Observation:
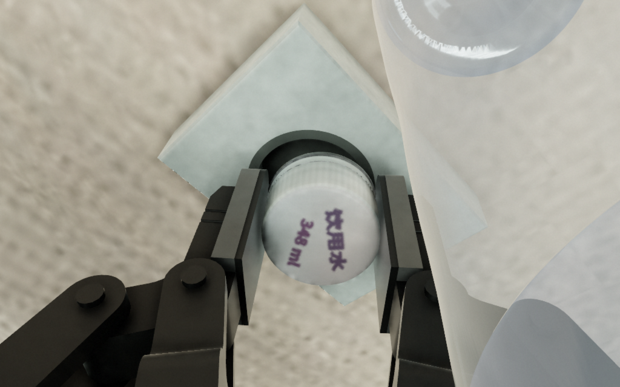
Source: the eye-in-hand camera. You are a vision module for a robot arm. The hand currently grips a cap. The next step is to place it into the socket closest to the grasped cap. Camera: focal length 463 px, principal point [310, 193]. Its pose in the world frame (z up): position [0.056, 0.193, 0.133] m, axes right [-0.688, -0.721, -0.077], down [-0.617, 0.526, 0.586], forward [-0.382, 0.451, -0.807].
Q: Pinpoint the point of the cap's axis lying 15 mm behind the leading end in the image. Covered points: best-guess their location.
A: [319, 230]

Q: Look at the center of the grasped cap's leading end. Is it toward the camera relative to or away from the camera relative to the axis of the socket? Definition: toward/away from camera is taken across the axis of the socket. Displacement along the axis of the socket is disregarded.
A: Toward

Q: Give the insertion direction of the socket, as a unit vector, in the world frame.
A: [0.00, 0.00, -1.00]

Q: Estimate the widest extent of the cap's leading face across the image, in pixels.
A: 110 px

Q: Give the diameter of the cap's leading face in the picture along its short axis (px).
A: 96 px

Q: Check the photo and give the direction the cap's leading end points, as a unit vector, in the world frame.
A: [-0.10, 0.12, -0.99]

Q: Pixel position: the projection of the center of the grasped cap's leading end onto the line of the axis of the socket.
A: [307, 205]

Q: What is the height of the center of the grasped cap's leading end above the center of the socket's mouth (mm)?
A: 9.6 mm

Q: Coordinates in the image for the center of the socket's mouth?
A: [310, 186]

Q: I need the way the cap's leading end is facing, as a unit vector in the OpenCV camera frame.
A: [0.06, -0.45, 0.89]

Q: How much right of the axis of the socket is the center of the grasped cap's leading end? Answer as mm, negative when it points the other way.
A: 3.7

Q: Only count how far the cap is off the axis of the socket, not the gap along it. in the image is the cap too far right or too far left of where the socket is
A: too far right

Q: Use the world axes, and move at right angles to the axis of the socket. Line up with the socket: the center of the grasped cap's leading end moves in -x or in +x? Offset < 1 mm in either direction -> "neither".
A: +x

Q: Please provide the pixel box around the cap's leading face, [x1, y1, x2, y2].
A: [267, 151, 376, 248]

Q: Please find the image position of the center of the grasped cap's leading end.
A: [321, 202]

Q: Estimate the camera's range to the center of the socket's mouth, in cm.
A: 14.1 cm

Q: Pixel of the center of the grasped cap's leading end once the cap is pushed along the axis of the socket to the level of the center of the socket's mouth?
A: [323, 183]

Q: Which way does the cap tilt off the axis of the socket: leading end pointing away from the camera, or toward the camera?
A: Away

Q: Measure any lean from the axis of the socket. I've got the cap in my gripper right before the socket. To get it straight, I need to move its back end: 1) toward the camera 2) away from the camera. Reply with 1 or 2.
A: 2

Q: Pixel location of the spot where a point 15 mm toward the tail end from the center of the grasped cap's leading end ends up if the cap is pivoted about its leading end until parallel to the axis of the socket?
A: [318, 237]
